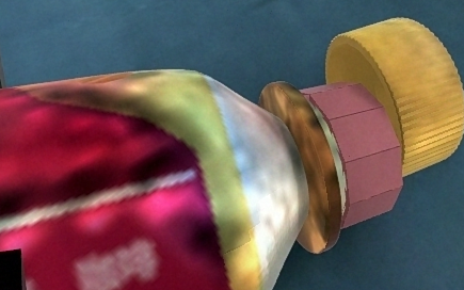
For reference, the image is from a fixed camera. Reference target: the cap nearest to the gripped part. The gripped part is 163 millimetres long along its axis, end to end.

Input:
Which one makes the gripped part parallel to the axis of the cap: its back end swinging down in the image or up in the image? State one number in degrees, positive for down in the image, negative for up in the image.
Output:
5

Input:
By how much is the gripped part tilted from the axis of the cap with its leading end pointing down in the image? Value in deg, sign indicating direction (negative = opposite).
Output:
5

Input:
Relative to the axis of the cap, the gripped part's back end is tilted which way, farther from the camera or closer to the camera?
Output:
closer

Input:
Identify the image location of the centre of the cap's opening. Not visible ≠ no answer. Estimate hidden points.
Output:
(357, 110)

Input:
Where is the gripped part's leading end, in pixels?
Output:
(357, 147)

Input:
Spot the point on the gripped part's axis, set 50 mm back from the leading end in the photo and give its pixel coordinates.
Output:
(132, 213)

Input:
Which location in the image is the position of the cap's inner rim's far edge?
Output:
(337, 121)

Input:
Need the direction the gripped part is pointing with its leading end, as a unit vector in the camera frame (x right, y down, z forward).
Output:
[0.91, -0.23, 0.35]

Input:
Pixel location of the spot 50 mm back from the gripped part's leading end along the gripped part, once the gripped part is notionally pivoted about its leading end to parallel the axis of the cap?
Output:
(147, 228)

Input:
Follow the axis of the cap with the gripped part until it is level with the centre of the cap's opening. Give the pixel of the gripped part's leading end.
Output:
(372, 141)
